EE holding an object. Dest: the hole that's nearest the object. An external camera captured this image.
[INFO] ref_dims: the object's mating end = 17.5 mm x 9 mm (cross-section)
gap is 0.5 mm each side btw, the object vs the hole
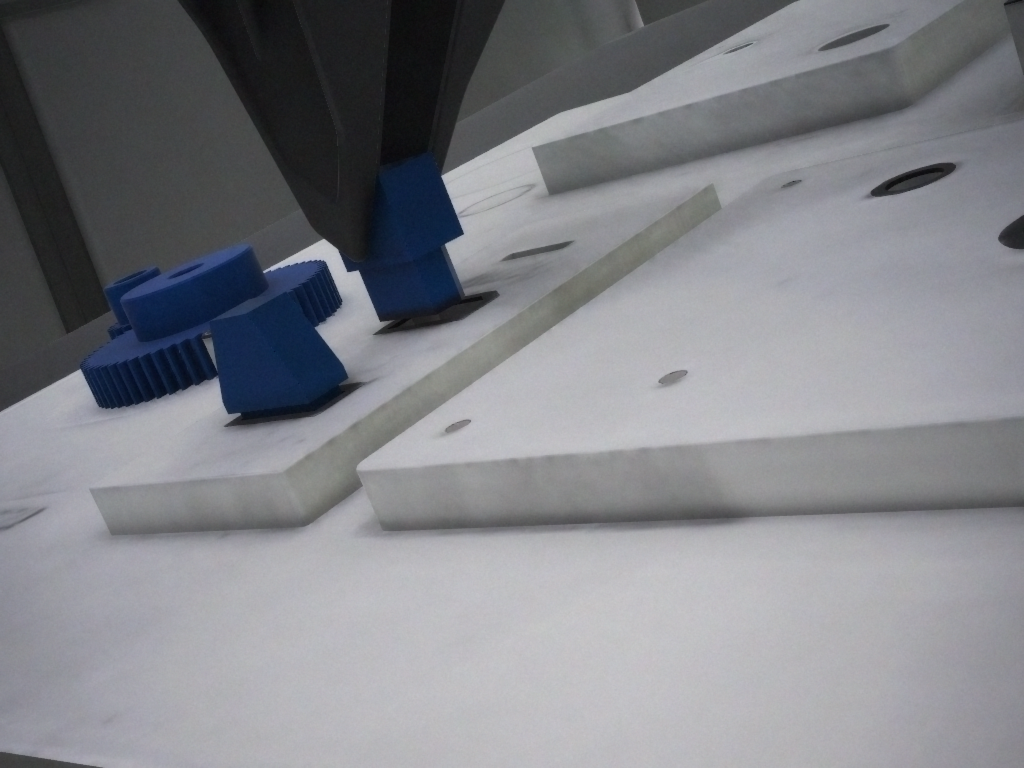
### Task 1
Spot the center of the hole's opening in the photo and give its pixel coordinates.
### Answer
[440, 311]
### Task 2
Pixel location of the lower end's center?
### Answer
[426, 307]
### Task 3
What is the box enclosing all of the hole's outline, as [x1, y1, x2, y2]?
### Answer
[386, 296, 483, 329]
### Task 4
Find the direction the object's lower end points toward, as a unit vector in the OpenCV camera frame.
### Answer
[0.36, 0.90, 0.23]
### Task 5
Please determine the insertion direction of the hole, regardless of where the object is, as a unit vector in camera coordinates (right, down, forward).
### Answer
[0.36, 0.90, 0.25]
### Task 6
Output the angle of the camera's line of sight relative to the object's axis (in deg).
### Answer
80
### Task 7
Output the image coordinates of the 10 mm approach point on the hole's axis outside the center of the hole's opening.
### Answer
[418, 258]
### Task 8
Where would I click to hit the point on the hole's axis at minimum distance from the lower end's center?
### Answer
[436, 302]
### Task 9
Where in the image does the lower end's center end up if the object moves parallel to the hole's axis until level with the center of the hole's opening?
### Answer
[430, 317]
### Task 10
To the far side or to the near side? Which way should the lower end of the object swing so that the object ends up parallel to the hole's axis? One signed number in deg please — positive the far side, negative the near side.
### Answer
1
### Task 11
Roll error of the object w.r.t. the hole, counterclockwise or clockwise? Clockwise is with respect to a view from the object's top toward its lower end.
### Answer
Clockwise
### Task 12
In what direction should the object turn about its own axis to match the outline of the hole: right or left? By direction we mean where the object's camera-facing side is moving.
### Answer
Right
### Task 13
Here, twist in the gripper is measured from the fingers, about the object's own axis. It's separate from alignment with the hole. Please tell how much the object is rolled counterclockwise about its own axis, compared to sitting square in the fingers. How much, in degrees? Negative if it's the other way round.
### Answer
-3
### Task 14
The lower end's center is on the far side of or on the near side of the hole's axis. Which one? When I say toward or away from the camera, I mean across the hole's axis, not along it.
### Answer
Near side
